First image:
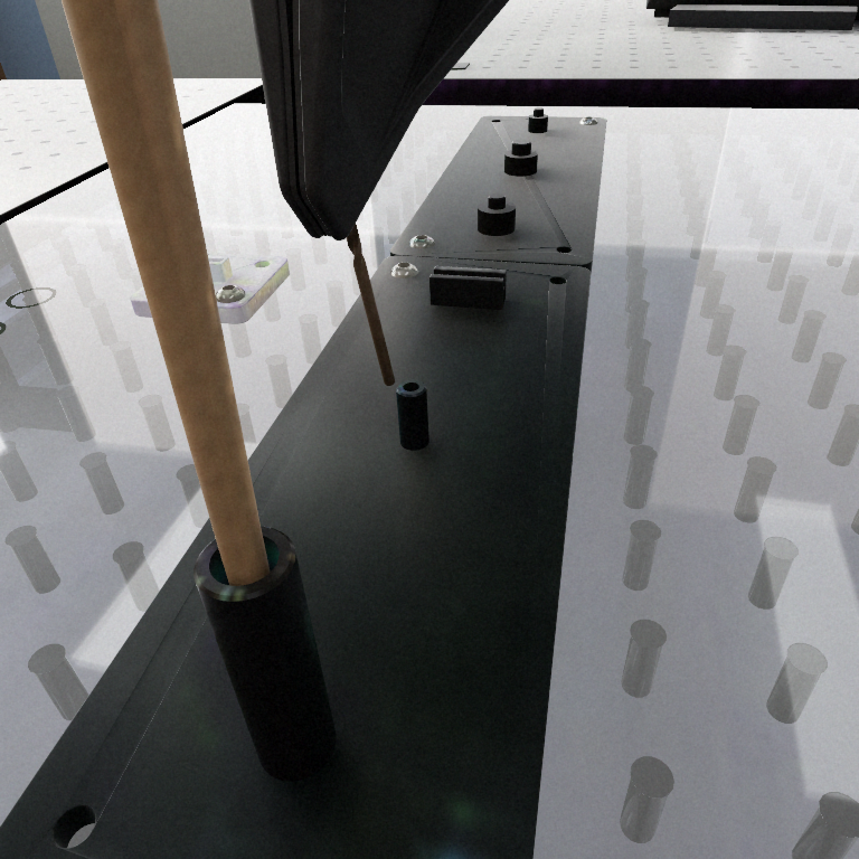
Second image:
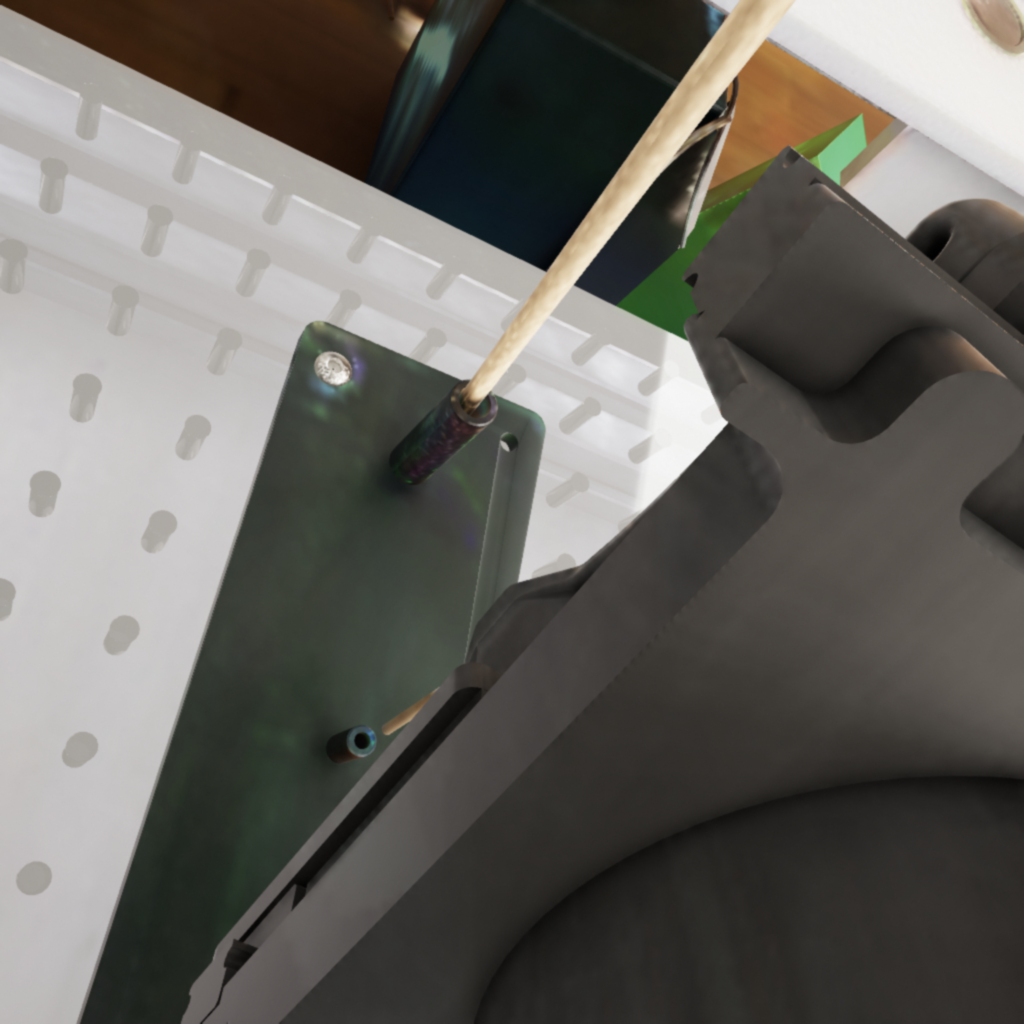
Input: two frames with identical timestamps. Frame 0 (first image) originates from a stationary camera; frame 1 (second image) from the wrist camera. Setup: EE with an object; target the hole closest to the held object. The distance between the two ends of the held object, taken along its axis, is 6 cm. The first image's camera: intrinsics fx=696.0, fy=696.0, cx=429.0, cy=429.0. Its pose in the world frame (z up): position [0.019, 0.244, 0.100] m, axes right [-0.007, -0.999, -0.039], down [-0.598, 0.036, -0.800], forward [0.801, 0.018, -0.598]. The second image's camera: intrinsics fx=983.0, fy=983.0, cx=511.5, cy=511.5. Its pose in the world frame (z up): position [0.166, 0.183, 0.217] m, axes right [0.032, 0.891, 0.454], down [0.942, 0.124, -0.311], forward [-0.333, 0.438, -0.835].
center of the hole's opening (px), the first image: x=411, y=386
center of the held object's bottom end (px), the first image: x=389, y=382
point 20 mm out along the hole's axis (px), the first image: x=405, y=300
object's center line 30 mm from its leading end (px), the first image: x=358, y=258
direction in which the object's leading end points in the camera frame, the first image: [0.14, 0.68, 0.72]
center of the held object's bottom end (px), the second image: x=386, y=729
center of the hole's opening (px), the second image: x=362, y=740
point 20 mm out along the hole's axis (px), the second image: x=396, y=728
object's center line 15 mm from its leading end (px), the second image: x=420, y=707
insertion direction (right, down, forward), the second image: [-0.45, 0.31, 0.84]
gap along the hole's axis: 2.5 mm
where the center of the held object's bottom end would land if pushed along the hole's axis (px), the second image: x=381, y=731
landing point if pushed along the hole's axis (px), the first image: x=390, y=392
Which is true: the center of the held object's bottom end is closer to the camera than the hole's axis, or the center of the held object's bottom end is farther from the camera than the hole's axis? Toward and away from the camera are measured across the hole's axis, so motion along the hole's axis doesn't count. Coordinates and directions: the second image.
farther
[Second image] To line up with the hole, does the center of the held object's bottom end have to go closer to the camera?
yes
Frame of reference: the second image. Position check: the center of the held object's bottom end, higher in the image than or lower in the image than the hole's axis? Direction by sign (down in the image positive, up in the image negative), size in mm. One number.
-0.4
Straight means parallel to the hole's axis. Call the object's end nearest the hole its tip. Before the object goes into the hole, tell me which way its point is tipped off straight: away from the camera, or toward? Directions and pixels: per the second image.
Toward
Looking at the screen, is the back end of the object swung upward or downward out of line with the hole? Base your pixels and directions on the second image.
upward
